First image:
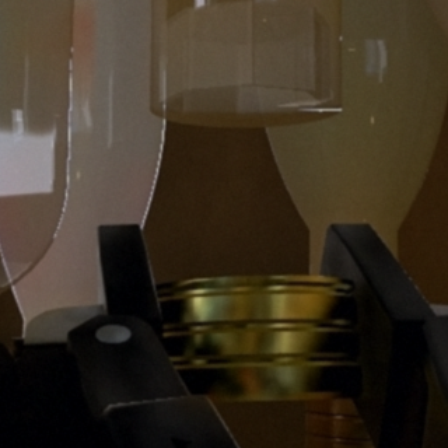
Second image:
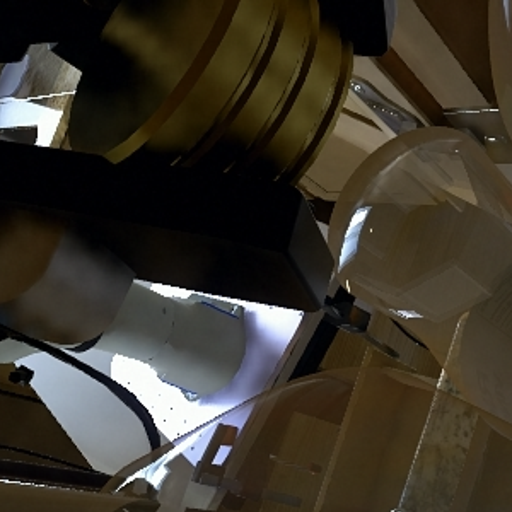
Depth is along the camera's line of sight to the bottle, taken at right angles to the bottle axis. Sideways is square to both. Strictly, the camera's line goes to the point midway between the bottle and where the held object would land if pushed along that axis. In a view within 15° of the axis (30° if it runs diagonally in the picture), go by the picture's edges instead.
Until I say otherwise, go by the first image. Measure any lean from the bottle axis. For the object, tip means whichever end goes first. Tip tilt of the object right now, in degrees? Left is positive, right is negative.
+4°
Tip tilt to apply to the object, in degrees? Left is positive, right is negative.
-4°
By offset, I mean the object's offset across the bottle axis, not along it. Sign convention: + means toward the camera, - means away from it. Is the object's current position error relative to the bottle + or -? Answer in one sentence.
The error is +.
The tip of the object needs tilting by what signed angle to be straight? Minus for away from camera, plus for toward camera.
+4°
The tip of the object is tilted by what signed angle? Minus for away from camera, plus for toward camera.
-4°
